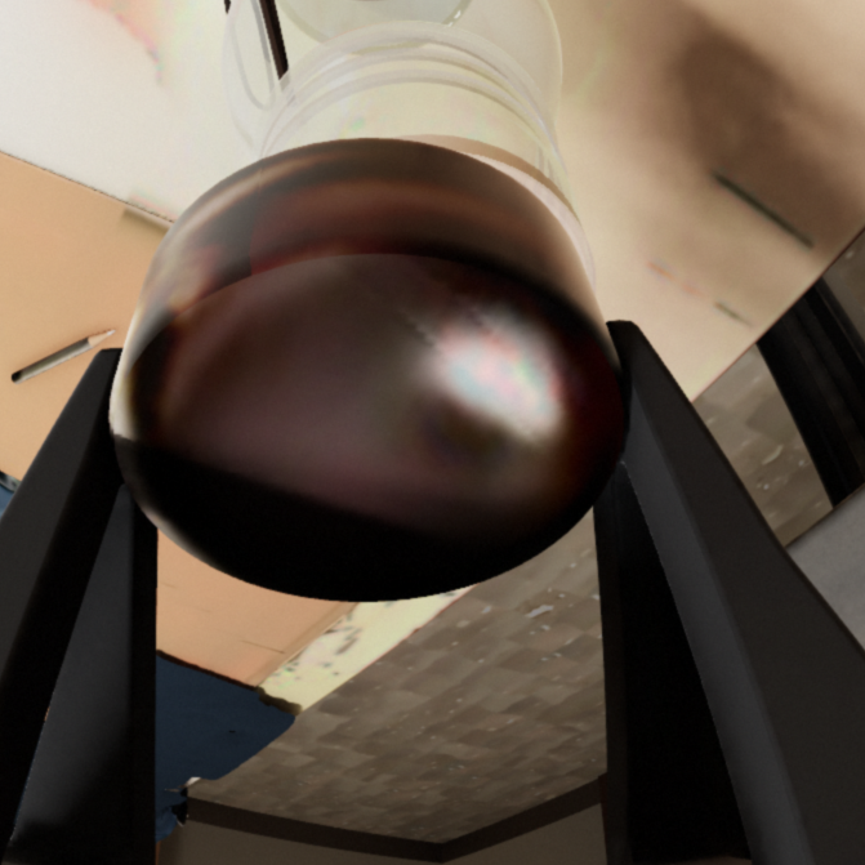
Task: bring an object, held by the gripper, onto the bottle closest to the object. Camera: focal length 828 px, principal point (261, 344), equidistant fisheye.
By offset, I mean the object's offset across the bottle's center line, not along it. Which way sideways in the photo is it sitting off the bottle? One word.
left

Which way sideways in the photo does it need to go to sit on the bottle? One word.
right

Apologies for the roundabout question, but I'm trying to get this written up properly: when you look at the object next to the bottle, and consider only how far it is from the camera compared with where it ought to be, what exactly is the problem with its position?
It's too close to the camera

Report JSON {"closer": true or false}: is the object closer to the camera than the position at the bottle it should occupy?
{"closer": true}

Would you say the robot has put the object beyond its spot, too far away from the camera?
No
